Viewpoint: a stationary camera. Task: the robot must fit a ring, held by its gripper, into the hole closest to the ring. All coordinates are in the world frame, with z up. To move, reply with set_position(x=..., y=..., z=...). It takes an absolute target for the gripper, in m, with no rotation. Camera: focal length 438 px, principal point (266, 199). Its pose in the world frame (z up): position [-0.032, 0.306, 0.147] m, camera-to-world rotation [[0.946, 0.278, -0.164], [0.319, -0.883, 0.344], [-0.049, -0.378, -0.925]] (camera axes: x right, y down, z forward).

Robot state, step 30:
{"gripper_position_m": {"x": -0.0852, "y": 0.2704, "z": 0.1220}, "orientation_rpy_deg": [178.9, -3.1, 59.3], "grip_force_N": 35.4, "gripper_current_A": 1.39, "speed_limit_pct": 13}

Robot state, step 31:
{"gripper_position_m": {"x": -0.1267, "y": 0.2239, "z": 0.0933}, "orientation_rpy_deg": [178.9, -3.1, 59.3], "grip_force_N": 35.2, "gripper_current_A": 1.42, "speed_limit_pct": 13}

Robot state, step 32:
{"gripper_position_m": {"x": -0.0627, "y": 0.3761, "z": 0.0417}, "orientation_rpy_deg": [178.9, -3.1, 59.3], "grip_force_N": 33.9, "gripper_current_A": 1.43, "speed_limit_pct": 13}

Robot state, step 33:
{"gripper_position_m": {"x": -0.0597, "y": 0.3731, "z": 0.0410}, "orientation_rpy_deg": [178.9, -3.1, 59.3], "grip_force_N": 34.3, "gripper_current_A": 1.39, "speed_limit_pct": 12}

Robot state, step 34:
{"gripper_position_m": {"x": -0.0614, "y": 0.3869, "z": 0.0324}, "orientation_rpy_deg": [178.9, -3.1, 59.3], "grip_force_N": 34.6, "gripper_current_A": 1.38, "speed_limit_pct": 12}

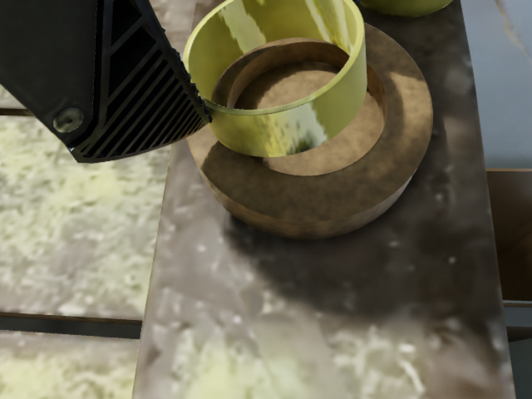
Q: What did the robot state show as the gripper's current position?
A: {"x": -0.0614, "y": 0.3869, "z": 0.0324}
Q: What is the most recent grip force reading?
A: 34.6 N
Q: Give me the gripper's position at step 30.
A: {"x": -0.0852, "y": 0.2704, "z": 0.1220}
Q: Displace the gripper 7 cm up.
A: set_position(x=-0.0614, y=0.3869, z=0.1024)
